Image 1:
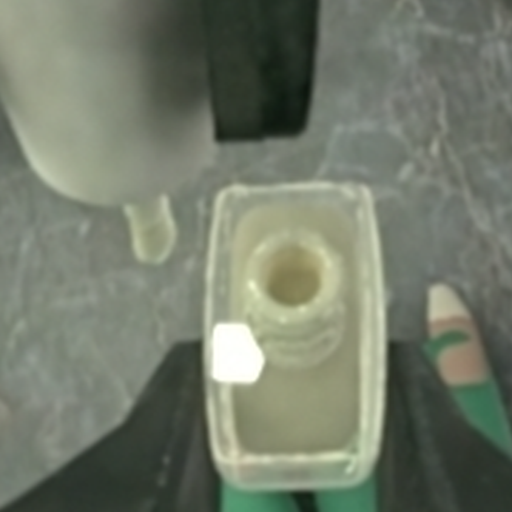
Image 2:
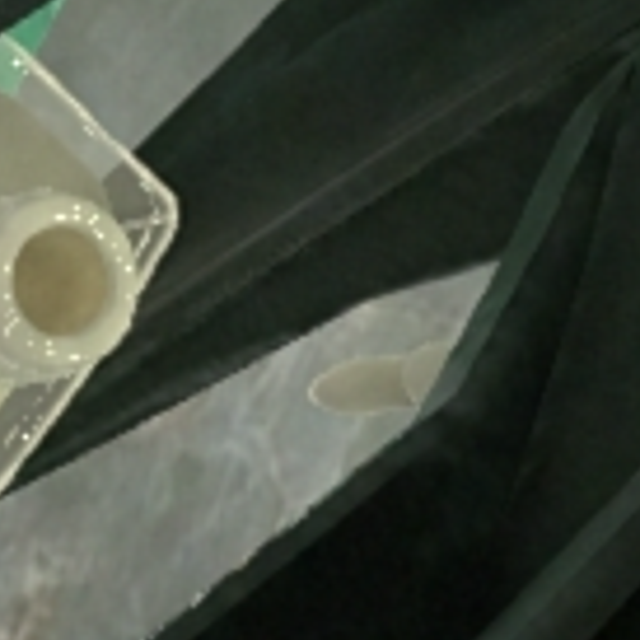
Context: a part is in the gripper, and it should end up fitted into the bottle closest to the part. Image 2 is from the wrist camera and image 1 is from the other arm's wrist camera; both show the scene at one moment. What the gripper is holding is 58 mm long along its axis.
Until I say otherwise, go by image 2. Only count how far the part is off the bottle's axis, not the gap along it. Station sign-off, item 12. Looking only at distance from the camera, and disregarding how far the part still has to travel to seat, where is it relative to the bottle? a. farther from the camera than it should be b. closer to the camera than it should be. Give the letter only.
a
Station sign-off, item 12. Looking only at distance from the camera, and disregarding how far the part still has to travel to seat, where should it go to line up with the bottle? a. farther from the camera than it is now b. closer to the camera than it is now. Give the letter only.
b
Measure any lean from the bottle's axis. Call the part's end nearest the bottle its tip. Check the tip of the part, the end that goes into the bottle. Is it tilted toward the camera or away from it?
Away from it
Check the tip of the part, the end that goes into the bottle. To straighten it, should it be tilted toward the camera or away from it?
Toward the camera
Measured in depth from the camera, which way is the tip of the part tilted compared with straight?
Away from the camera
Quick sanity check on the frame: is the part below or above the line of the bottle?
Below
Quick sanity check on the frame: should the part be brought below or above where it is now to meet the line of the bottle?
Above
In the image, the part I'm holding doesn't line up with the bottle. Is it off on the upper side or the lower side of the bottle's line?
lower
